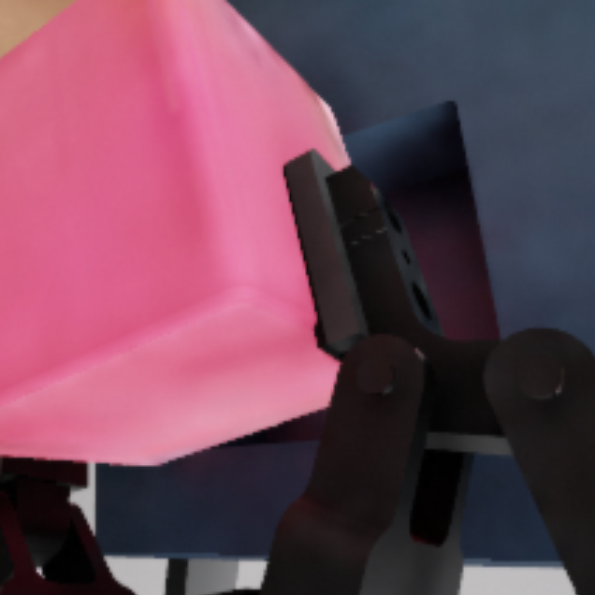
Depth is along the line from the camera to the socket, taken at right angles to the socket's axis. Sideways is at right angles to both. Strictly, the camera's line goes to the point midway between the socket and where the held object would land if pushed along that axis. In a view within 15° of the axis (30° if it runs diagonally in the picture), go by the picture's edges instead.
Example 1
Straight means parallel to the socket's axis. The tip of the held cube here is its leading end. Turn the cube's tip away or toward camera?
away
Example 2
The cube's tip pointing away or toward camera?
toward
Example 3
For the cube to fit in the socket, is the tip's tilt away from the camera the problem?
No
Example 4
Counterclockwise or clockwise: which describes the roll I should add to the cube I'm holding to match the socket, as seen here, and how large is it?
Clockwise, 12°.
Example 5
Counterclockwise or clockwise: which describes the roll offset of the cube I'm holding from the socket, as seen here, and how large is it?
Counterclockwise, 12°.
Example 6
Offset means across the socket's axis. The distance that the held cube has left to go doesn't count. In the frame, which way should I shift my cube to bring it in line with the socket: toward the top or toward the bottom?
top
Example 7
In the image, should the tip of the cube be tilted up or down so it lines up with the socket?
up
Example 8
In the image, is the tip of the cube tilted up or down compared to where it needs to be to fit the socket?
down
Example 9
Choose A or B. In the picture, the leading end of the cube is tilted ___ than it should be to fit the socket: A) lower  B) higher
A
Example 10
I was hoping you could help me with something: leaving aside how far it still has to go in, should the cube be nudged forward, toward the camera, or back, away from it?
forward
